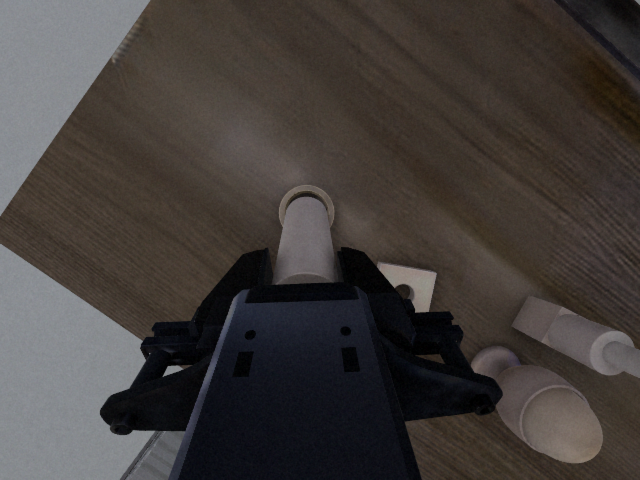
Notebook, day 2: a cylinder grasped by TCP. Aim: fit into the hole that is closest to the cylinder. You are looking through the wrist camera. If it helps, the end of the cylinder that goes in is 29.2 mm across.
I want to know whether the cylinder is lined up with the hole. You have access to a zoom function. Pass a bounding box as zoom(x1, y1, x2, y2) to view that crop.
zoom(200, 90, 410, 300)
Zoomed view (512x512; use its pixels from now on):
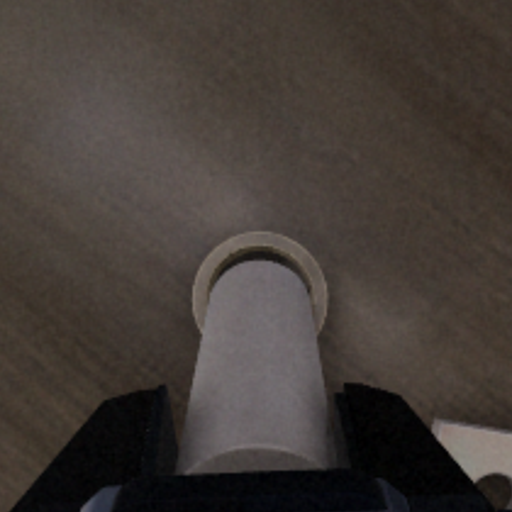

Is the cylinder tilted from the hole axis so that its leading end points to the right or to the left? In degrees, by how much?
Left, 1°

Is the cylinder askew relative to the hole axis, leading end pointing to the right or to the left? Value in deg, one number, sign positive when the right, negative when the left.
-1

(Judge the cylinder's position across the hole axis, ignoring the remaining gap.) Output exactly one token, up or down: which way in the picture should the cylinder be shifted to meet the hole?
up

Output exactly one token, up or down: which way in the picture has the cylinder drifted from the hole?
down

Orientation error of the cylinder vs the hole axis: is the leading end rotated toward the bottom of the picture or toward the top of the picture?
Up

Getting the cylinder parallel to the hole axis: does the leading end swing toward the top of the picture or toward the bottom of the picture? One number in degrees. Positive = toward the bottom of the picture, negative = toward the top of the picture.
+23
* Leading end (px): [259, 308]
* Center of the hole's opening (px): [260, 300]
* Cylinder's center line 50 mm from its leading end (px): [259, 395]
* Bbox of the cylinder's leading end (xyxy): [209, 259, 310, 354]
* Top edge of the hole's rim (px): [259, 244]
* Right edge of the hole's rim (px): [314, 300]
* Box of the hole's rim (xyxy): [205, 245, 314, 354]
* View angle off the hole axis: 2°
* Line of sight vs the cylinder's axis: 22°
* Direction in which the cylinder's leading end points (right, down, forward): [-0.04, -0.46, 0.89]

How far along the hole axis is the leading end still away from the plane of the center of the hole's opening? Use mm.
Unclear from nearly end-on: probably 4 to 24 mm. A side view would help.
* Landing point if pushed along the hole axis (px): [260, 308]
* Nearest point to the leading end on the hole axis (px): [259, 299]
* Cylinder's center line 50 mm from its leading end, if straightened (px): [255, 306]
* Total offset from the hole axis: 3 mm
